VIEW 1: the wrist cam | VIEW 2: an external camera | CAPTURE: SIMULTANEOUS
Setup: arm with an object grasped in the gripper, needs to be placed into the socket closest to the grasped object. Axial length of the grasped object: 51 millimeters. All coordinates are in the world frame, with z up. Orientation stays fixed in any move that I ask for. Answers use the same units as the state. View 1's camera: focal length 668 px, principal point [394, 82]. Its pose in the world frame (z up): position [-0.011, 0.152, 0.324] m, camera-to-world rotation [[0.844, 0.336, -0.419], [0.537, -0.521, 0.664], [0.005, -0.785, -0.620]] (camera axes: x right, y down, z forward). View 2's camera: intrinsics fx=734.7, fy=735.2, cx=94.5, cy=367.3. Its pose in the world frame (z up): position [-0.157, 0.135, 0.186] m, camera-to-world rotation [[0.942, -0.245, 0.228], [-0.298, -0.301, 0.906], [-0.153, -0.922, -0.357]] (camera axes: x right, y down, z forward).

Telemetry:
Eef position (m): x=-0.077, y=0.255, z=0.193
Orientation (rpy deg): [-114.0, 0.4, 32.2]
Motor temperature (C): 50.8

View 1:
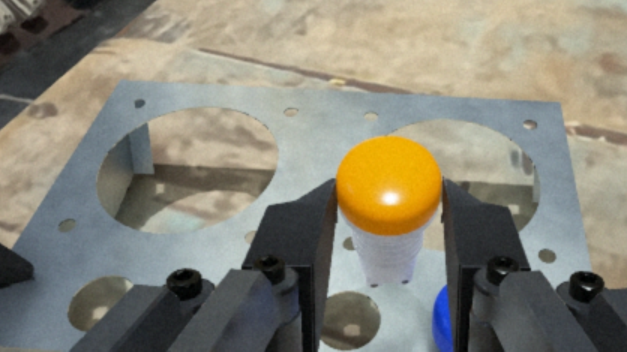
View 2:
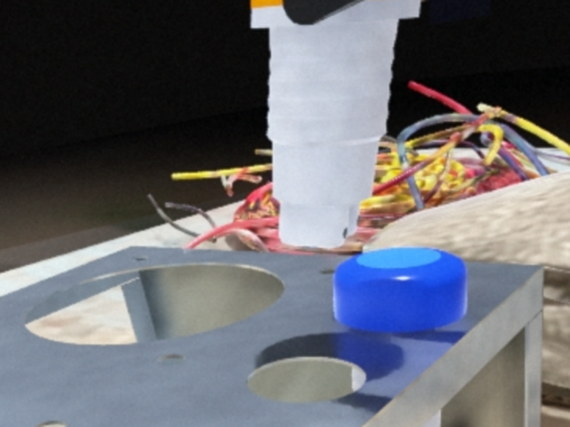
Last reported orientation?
[-114.0, 0.4, 32.2]
